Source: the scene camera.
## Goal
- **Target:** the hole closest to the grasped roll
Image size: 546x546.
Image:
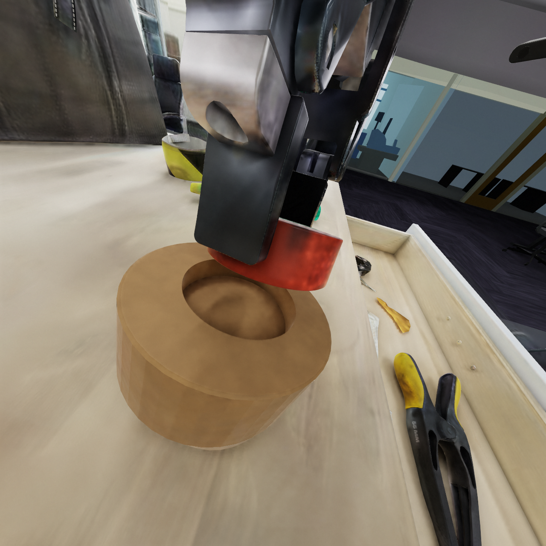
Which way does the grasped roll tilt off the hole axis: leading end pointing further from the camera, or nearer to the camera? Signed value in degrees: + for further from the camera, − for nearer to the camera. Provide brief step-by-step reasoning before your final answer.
If it were straight, the grasped roll would be seen about 66° from end-on
It's seen about 75° from end-on
Its back end leans 75 - 66 = 9° further from the camera, so its leading end points nearer to the camera
So: -9
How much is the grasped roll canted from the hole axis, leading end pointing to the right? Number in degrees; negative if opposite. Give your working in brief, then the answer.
Leading end at (268,261)
10 mm back along its center line: (275,240)
If it were straight, that would be at (278,242)
The difference has a component of 2.9 px to the left
At about 2.37 px/mm, that's 2.9 / 2.37 = 1.2 mm
Its back end leans asin(1.2 / 10) = 7° that way, so its leading end points to the right
So: 7
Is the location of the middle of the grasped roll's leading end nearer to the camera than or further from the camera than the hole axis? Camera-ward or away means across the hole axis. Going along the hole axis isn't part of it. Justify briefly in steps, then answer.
Leading end at (268,261), hole at (245,290)
Gap along the axis ≈ 16.7 mm
Pushed straight in, it lands at (255,290)
Its miss has a component of 4.0 px further from the camera
Scale that way ≈ 1.2 px/mm
Offset = 4.0 / 1.2 = 3.3 mm
So: Further
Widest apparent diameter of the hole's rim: 119 px
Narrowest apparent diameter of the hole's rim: 73 px
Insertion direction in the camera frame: [-0.40, 0.80, 0.44]
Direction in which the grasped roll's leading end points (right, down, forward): [-0.30, 0.90, 0.31]
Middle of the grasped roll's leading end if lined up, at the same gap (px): (258,260)
